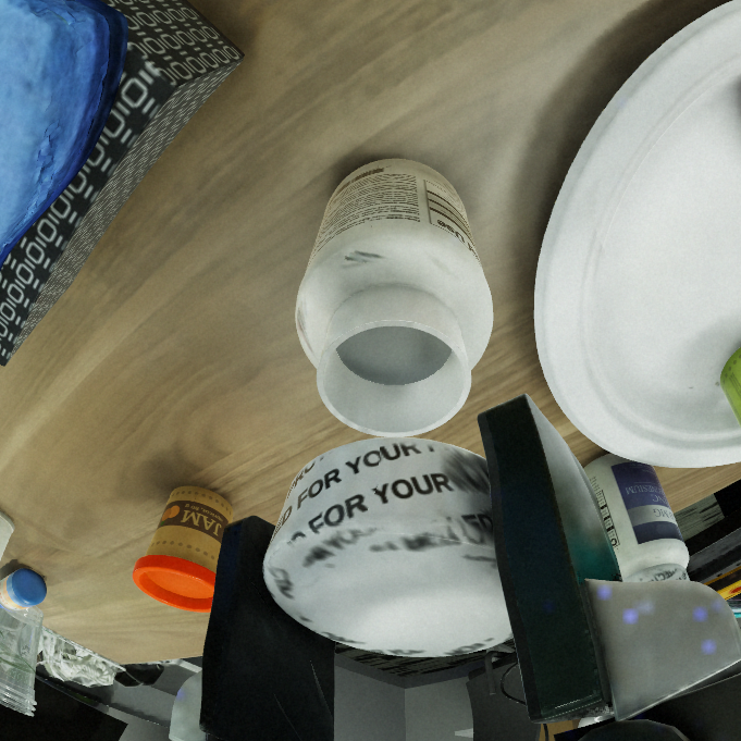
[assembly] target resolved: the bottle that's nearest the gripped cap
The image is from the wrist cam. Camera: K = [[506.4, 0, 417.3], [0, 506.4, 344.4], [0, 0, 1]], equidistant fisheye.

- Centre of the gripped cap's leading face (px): [410, 517]
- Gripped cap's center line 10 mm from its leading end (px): [406, 570]
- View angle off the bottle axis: 41°
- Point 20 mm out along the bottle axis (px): [393, 463]
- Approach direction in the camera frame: [-0.03, -0.60, 0.80]
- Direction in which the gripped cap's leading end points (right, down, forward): [0.06, -0.52, 0.85]
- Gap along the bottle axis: 30 mm
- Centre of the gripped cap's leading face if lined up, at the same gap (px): [394, 511]
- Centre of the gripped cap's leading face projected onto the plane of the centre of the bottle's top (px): [407, 391]
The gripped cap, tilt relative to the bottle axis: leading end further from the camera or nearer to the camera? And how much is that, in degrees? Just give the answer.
Further, 5°
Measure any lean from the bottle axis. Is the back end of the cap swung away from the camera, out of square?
No
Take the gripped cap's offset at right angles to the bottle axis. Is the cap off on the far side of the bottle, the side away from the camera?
Yes
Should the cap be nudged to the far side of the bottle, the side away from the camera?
No
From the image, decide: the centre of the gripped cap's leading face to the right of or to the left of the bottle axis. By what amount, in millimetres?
Right, 3 mm
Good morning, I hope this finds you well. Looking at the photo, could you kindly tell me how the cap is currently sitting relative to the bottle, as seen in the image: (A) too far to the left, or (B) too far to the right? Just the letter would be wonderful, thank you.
B
